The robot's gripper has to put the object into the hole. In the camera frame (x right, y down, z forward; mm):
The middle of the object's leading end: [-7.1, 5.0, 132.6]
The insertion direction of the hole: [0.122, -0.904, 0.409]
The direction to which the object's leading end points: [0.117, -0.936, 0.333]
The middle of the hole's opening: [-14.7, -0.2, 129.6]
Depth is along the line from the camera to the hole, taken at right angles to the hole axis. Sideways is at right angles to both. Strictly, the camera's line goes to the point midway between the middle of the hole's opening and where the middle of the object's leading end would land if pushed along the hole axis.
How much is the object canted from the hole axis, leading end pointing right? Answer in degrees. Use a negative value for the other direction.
-1
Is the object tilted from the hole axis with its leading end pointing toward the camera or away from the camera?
toward
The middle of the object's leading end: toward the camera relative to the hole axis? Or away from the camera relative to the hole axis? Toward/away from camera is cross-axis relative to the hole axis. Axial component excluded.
away
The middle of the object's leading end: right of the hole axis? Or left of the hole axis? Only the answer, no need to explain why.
right
